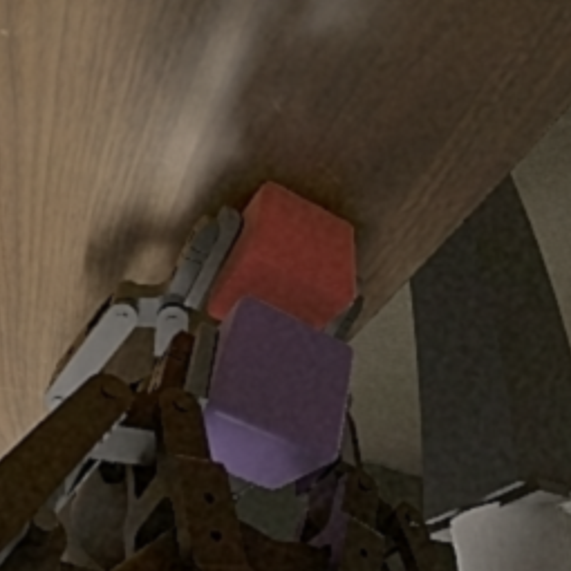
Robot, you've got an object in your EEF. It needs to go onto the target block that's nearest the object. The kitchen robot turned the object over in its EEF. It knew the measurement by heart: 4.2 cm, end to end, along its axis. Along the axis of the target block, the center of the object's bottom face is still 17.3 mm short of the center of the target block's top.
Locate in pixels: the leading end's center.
[274, 346]
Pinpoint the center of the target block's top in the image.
[278, 308]
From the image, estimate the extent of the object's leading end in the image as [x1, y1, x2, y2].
[200, 289, 356, 392]
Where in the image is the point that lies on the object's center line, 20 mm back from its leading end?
[261, 396]
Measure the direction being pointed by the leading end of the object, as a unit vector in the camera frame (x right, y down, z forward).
[0.24, -0.82, 0.51]
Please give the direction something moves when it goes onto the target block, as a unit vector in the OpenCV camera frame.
[0.12, -0.84, 0.53]
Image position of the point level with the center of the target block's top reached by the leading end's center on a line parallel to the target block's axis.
[278, 308]
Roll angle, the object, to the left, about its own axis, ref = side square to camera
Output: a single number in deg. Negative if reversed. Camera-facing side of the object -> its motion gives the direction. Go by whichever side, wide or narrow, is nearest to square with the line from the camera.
-19.2
